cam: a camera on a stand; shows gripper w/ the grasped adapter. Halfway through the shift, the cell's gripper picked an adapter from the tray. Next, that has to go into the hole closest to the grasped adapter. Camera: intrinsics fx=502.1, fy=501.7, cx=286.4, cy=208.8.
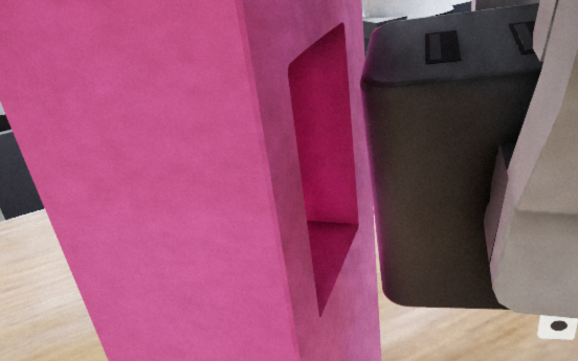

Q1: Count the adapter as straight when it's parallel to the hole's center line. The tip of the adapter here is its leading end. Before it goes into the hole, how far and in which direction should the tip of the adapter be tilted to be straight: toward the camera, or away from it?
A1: 5° away from the camera
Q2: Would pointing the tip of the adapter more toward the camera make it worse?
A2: Yes
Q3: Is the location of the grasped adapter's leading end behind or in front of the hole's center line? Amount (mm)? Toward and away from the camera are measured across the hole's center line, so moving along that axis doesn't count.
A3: in front, 0.1 mm
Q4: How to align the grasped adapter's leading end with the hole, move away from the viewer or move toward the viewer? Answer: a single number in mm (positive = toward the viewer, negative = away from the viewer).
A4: -0.1
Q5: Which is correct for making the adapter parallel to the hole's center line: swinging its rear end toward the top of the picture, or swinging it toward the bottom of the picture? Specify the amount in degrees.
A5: down, 4°
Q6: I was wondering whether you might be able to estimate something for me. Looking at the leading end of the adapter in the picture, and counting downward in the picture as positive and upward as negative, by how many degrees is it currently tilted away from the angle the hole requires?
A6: +4°
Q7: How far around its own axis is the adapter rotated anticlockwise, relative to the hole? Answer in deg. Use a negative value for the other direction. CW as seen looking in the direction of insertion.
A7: 7
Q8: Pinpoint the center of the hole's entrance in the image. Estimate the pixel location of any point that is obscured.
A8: (332, 166)
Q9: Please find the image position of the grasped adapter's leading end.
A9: (376, 166)
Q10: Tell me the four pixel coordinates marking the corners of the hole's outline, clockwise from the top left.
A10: (286, 64), (344, 19), (359, 226), (319, 319)
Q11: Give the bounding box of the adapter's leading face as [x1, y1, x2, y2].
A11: [356, 24, 388, 301]
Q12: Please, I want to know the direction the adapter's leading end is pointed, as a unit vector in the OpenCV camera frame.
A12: [-0.96, 0.03, 0.28]
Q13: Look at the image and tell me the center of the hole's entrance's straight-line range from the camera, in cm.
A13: 9.5 cm
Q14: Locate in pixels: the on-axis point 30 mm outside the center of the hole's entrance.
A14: (505, 170)
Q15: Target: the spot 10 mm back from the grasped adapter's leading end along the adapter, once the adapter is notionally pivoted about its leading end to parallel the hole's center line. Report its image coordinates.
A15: (433, 167)
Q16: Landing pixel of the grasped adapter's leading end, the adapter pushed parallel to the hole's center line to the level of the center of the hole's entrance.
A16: (332, 165)
